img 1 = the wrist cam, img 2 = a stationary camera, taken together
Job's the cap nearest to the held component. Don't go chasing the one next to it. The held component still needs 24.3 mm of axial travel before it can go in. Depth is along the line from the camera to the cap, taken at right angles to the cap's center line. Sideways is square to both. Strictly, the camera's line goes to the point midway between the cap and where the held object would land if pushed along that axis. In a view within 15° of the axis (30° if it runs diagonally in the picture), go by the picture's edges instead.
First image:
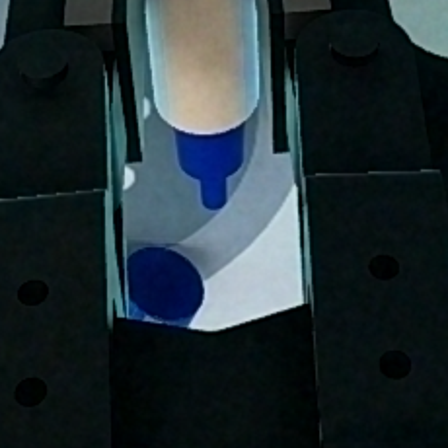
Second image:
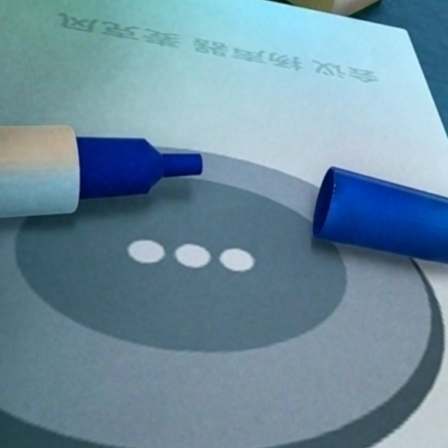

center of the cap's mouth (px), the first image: (163, 283)

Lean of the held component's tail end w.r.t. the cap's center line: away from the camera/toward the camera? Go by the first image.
toward

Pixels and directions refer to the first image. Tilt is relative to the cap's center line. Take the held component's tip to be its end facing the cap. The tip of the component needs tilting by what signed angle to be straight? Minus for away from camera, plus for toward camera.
+8.6°

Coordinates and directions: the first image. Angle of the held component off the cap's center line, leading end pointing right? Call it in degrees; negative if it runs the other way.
+20.4

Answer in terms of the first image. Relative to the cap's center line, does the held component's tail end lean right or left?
left
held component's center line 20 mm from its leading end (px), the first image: (207, 107)
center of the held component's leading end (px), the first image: (214, 199)
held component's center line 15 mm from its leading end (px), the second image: (115, 167)
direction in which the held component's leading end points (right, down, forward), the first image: [0.03, 0.80, 0.60]
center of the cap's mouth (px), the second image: (323, 201)
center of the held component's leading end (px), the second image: (199, 164)
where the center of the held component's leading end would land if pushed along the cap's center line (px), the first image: (163, 293)
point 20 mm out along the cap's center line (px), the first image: (204, 206)
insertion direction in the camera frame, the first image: [-0.35, 0.75, 0.55]
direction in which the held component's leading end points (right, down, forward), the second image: [0.88, -0.04, 0.47]

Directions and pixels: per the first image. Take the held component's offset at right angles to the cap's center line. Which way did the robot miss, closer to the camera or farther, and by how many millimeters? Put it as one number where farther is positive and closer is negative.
-2 mm

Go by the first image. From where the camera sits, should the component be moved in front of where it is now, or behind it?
behind
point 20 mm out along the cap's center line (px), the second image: (220, 177)
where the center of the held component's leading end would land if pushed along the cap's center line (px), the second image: (326, 194)

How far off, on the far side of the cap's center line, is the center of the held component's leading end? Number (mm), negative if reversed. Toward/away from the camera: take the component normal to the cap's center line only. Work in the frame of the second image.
-1
